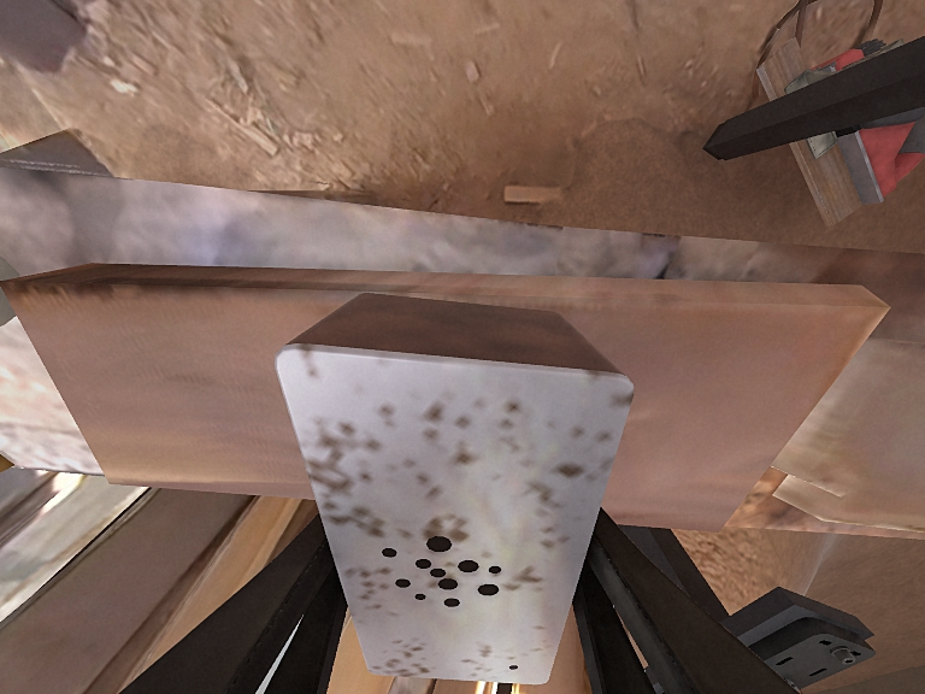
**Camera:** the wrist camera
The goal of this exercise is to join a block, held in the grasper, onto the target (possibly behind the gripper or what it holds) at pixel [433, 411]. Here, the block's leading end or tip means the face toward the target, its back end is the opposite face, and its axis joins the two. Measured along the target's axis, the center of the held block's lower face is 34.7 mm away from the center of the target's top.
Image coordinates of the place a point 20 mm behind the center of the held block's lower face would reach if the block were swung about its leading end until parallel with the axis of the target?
(460,517)

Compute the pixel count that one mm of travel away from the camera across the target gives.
1.7

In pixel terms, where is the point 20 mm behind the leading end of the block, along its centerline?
(460,518)

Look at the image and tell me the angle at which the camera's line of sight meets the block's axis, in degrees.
47

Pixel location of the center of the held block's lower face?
(461,465)

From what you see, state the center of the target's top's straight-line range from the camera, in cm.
13.9 cm

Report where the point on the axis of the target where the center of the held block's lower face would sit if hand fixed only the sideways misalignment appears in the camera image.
(422,467)

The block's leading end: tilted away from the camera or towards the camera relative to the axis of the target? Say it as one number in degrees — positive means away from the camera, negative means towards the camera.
-1

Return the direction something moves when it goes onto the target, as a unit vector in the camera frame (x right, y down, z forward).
[0.01, -0.39, 0.92]

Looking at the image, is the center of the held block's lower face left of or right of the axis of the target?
right

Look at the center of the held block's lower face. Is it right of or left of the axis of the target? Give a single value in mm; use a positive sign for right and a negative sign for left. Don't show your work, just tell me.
14

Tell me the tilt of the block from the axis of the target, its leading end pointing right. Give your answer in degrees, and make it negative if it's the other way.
-1

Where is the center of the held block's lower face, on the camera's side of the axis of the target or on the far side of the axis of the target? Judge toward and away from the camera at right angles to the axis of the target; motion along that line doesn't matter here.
camera's side

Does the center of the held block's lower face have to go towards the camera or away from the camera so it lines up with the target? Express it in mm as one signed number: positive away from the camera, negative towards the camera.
3

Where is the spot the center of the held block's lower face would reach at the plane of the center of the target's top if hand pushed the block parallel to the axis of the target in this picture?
(462,409)
